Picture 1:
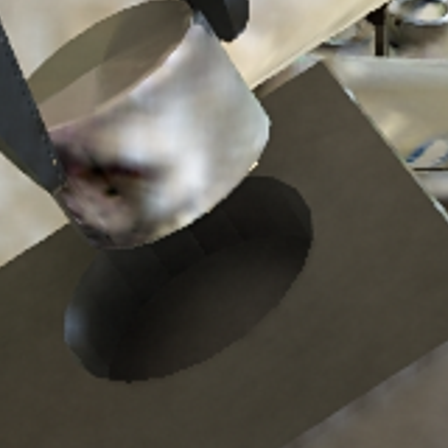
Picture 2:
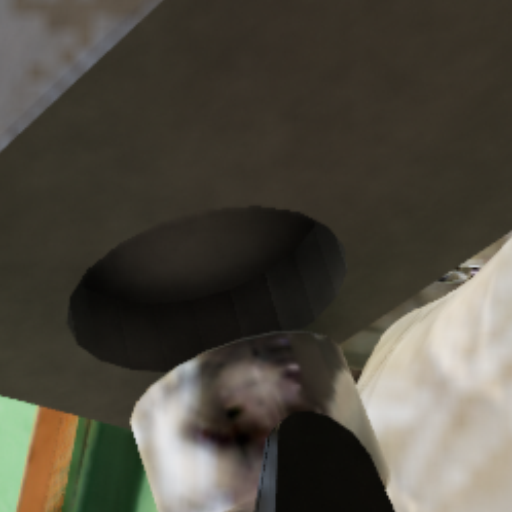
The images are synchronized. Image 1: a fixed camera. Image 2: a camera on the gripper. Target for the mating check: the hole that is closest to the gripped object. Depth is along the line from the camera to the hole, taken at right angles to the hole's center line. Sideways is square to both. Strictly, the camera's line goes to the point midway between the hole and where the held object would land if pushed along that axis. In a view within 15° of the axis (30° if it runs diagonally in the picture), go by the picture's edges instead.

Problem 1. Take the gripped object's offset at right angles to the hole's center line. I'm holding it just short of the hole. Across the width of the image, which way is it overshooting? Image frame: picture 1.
To the right.

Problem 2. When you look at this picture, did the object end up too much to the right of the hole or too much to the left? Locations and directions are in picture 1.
right

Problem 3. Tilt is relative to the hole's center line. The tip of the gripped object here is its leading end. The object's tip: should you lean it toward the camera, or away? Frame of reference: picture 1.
away

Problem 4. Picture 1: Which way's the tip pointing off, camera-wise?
Toward the camera.

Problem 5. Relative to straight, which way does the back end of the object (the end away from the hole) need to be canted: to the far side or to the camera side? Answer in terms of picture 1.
Camera side

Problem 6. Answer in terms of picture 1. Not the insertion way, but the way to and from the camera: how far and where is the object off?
4.9 mm too far from the camera

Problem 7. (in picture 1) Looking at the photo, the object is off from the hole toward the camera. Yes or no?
No
